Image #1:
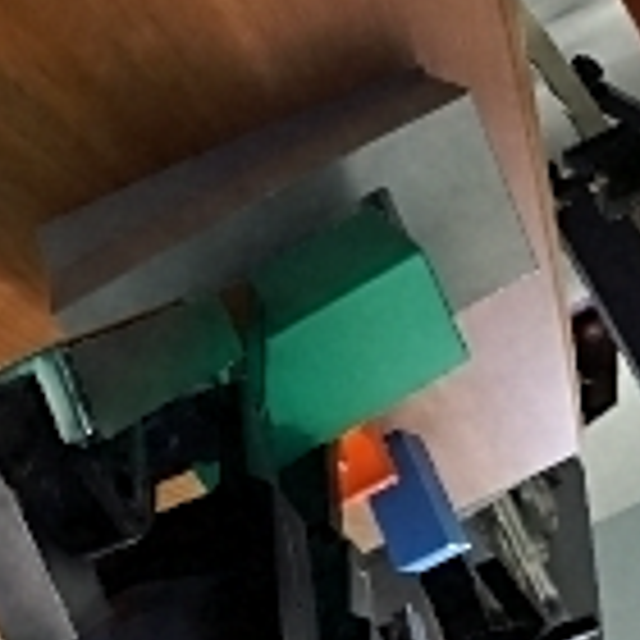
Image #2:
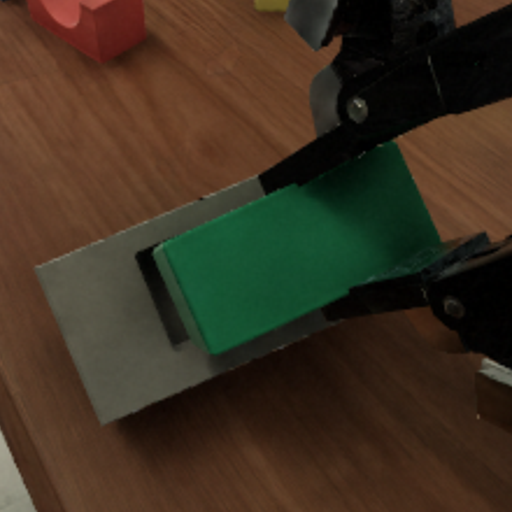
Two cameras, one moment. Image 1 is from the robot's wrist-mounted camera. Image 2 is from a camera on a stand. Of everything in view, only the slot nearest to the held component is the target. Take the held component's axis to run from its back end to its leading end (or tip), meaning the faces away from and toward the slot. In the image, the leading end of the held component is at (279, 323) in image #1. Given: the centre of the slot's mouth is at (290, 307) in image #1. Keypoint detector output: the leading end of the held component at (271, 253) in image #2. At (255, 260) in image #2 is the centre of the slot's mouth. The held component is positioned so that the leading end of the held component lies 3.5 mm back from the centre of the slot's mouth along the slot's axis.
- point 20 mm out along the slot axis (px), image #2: (277, 261)
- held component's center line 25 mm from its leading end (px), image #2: (299, 246)
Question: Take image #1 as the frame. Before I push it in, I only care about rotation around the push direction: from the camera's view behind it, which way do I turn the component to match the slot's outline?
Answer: Clockwise
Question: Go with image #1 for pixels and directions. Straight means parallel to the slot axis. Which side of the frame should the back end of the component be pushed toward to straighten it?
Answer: Left
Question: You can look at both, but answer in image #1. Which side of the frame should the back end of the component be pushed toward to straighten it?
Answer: Left
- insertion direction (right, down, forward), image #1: [-0.22, -0.42, 0.88]
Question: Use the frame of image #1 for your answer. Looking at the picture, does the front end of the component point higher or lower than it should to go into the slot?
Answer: higher
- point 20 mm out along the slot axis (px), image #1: (313, 340)
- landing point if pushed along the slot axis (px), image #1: (275, 318)
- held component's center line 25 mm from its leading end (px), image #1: (312, 374)
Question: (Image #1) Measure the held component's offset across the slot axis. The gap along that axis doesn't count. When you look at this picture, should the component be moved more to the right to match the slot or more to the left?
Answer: right
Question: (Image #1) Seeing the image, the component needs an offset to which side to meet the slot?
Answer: The right
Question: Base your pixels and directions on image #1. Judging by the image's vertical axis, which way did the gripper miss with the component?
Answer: Down
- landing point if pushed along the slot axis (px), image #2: (268, 253)
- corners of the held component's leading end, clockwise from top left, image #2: (149, 251), (348, 161), (391, 255), (193, 347)
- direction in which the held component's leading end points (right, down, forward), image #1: [-0.26, -0.47, 0.85]
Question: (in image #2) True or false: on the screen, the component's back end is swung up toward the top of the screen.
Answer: True
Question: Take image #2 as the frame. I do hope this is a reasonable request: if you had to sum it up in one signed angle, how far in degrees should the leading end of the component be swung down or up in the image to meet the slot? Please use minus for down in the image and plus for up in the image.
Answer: +3°
